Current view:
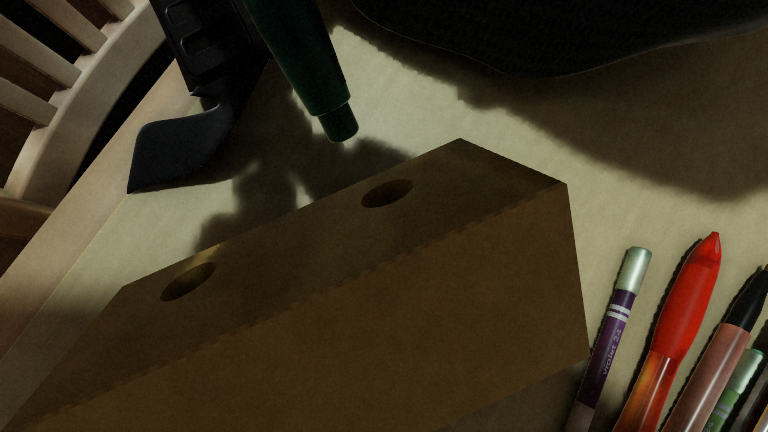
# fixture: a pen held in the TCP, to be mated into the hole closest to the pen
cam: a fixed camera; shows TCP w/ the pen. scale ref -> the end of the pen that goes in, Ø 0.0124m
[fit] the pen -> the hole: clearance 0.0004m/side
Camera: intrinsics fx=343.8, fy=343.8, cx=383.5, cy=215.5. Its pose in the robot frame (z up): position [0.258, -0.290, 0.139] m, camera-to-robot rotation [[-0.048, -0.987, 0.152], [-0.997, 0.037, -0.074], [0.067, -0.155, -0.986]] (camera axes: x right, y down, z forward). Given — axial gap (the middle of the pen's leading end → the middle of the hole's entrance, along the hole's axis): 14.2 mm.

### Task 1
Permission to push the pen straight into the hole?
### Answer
Not yet. Tilt the pen's tail end 3° right and 2° away from the camera, pivoting on its leading end. Shift the pen 4 mm right and 8 mm toward the camera. Then slide it straight in.
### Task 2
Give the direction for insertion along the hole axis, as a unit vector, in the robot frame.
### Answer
[-0.77, -0.35, -0.53]
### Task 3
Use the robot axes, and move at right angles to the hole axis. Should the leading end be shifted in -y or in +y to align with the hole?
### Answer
-y
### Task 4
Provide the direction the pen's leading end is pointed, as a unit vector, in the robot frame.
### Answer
[-0.73, -0.39, -0.55]
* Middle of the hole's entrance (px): (386, 192)
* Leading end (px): (346, 137)
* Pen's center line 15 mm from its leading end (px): (316, 76)
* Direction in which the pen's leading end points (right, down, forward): [0.39, 0.80, 0.46]
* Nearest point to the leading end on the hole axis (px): (364, 137)
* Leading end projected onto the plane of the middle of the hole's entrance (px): (367, 187)
